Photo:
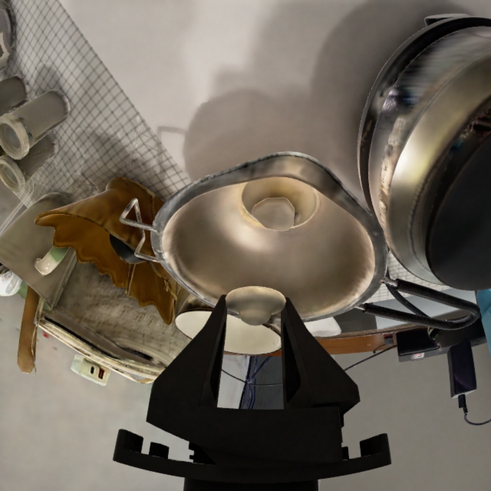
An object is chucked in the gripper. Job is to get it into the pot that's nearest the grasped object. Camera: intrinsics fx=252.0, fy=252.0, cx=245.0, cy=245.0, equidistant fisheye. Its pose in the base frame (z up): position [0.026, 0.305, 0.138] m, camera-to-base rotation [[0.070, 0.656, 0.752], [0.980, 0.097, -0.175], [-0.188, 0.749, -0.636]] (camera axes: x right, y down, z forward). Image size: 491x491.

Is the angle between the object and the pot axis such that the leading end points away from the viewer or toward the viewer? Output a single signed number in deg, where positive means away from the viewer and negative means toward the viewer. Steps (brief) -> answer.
If it were straight, the object would be seen about 62° from end-on
It's seen about 67° from end-on
Its rear end leans 67 - 62 = 5° away from the viewer, so its leading end points toward the viewer
=> -5

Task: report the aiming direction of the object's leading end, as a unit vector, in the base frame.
[-0.11, -0.14, -0.98]

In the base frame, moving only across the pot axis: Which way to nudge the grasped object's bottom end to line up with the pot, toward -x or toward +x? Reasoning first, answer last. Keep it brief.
Move to the right ≈ 4.3 mm, along [0.11, 0.99, 0.00]
Move away from the viewer ≈ -22.4 mm, along [0.99, -0.11, 0.00]
x: 4.3 × 0.11 + -22.4 × 0.99 = -21.7 mm
=> -x

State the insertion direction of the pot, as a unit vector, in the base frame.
[0.00, 0.00, -1.00]

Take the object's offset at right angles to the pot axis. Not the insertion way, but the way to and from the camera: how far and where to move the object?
22.4 mm closer to the camera

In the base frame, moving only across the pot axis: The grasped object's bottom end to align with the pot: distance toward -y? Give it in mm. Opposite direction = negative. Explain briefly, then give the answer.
Move to the right ≈ 4.3 mm, along [0.11, 0.99, 0.00]
Move away from the viewer ≈ -22.4 mm, along [0.99, -0.11, 0.00]
y: 4.3 × 0.99 + -22.4 × -0.11 = 6.7 mm
=> -6.7

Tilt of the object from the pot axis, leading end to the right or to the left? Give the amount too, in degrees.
9° left
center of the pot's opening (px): (267, 272)
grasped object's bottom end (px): (255, 297)
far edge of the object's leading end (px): (253, 307)
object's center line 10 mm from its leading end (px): (255, 313)
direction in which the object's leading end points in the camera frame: [0.04, -0.82, 0.57]
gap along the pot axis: 3.9 mm
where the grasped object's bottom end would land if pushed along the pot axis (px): (256, 291)
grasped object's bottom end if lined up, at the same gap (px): (266, 278)
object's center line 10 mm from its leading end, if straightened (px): (252, 312)
